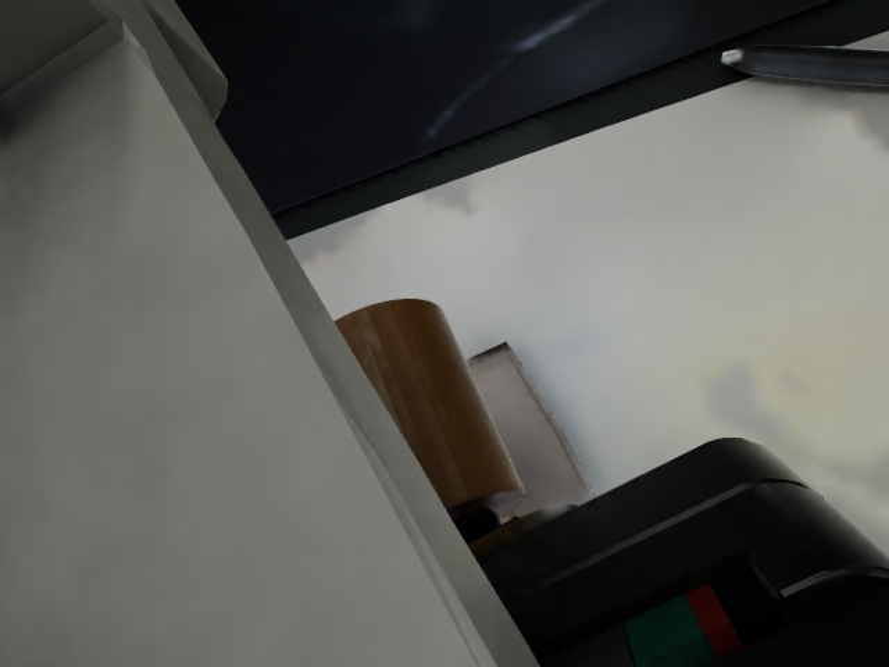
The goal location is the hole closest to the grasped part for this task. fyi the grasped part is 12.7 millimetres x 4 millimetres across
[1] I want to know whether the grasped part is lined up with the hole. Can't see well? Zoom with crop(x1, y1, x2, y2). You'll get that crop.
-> crop(390, 360, 650, 620)
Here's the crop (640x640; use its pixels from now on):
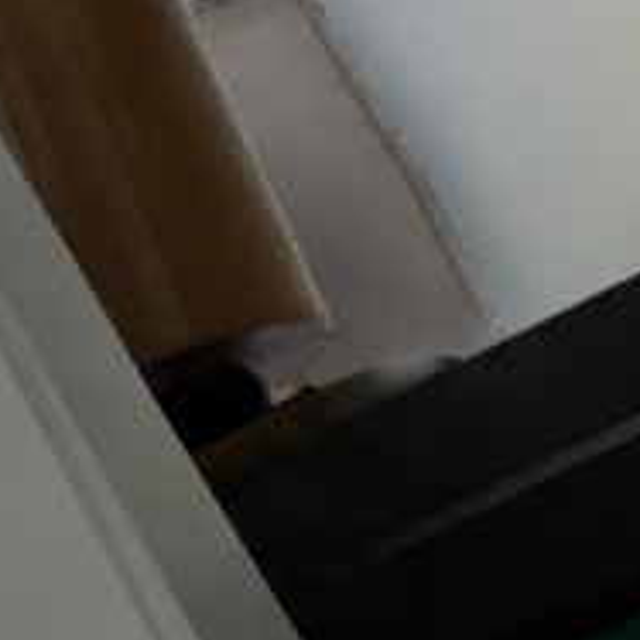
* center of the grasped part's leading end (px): (184, 402)
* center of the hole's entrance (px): (138, 419)
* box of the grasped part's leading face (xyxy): [102, 363, 265, 441]
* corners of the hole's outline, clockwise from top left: (11, 466), (229, 360), (259, 375), (53, 474)
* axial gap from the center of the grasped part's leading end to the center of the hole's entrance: 0.6 mm
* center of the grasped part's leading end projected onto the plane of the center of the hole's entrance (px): (181, 395)

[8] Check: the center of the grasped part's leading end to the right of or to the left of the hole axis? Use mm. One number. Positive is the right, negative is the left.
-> 3.6

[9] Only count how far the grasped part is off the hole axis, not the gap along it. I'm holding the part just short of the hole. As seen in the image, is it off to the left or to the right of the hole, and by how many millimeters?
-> To the right, 3.6 mm

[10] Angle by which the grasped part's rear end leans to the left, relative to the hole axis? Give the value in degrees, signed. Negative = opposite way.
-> -1

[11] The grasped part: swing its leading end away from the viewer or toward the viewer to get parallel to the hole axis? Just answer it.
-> away

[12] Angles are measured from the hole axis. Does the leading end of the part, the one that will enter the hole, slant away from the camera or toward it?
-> toward

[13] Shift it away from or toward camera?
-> Away

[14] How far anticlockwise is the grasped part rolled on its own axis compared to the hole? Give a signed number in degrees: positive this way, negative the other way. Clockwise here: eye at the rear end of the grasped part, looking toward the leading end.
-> 11
